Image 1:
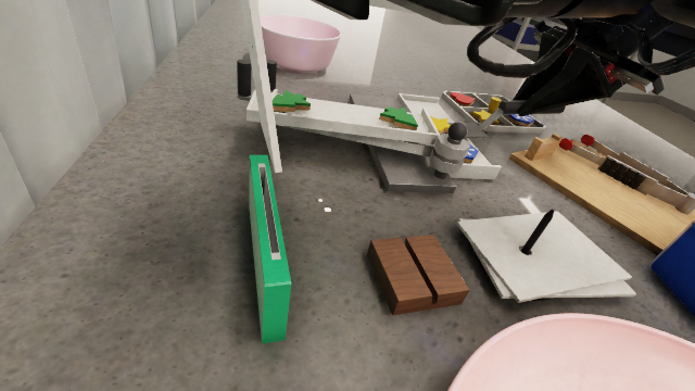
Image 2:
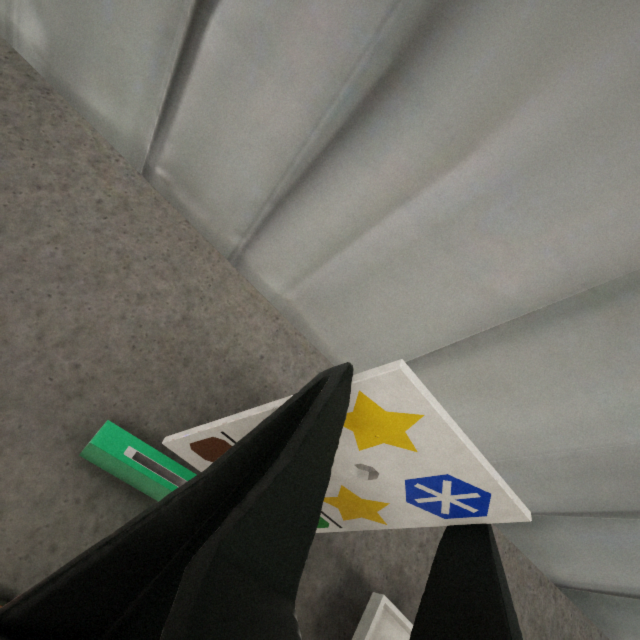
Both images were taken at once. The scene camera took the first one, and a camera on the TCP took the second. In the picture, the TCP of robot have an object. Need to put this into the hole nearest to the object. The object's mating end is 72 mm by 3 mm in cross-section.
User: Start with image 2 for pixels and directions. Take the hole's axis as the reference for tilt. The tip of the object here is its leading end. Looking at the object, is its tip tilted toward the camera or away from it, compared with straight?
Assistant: toward
